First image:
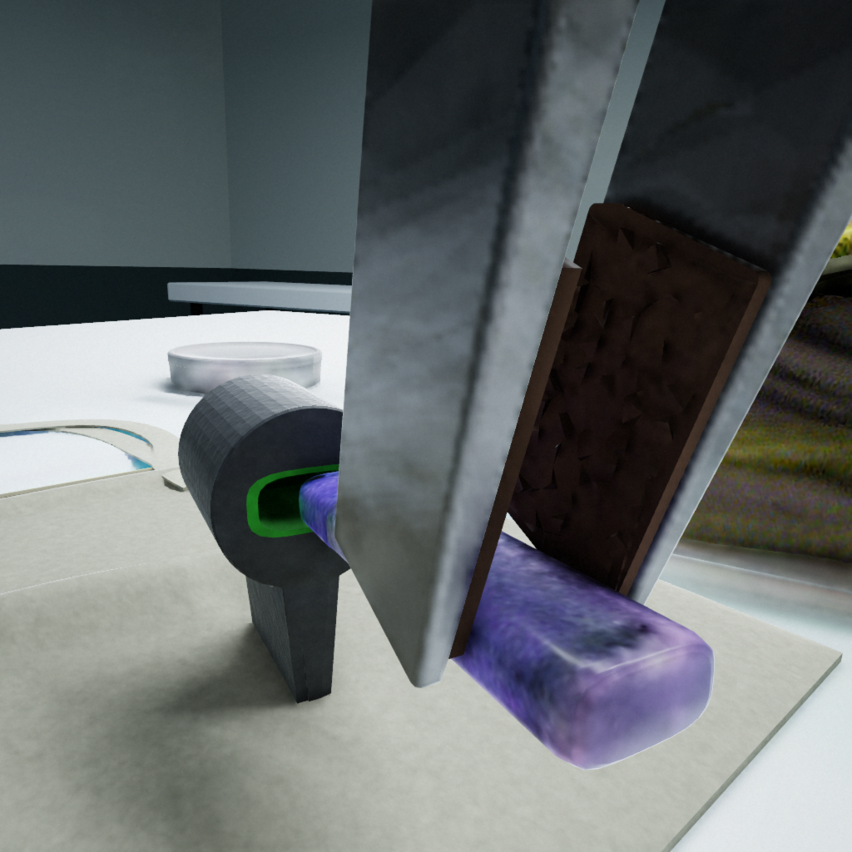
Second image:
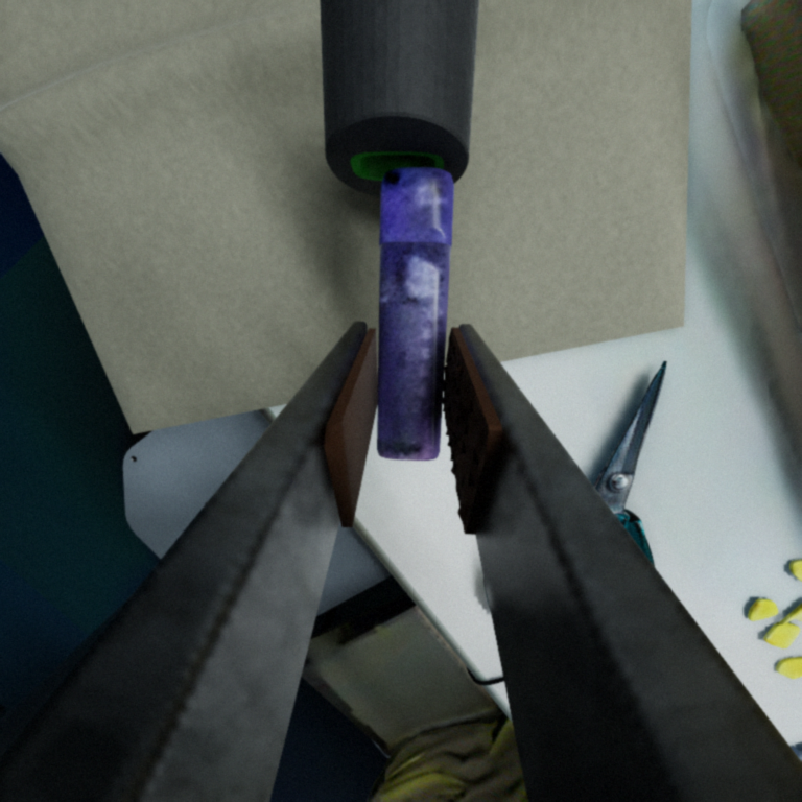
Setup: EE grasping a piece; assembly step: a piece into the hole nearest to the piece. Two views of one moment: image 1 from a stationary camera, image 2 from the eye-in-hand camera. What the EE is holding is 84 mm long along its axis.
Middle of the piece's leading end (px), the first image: (342, 493)
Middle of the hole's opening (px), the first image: (310, 500)
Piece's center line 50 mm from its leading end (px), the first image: (469, 580)
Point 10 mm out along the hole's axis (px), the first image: (326, 516)
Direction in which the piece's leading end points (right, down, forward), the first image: [-0.48, -0.16, 0.86]
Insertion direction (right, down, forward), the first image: [-0.48, -0.22, 0.85]
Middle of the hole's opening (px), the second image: (397, 167)
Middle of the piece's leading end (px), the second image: (417, 176)
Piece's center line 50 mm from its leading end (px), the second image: (411, 354)
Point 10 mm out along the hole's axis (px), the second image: (396, 206)
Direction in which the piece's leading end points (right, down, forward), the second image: [0.03, -0.98, -0.17]
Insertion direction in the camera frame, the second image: [0.02, -0.97, -0.23]
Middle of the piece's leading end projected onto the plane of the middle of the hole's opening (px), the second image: (418, 164)
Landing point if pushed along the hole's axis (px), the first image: (337, 488)
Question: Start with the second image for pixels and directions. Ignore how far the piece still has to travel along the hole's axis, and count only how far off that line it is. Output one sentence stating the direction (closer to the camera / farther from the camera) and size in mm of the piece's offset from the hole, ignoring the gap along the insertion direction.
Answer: The piece is 2 mm closer to the camera.
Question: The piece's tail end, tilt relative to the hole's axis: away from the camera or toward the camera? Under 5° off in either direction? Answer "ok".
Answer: ok
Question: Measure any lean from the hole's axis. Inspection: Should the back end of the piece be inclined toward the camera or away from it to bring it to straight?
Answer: The back end should be inclined 4° away from the camera.
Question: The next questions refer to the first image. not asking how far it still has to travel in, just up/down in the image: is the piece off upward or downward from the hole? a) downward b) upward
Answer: b
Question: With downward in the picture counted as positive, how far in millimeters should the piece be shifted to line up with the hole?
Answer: +2 mm
